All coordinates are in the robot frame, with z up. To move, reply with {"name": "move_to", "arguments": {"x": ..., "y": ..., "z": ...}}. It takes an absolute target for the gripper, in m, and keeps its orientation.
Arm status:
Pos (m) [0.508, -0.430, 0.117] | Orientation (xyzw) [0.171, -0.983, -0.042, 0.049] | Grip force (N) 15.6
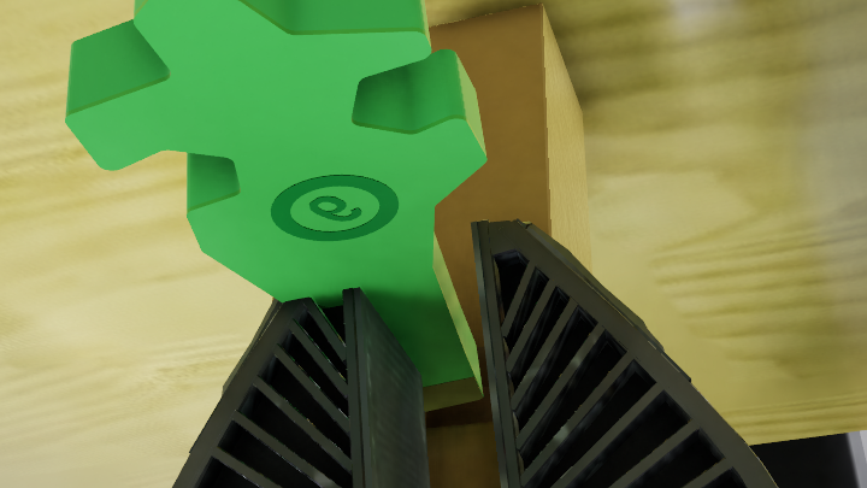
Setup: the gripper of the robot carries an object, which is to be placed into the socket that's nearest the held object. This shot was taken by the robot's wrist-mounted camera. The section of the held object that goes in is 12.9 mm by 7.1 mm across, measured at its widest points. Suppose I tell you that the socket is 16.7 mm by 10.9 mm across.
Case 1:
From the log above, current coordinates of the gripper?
[0.508, -0.430, 0.117]
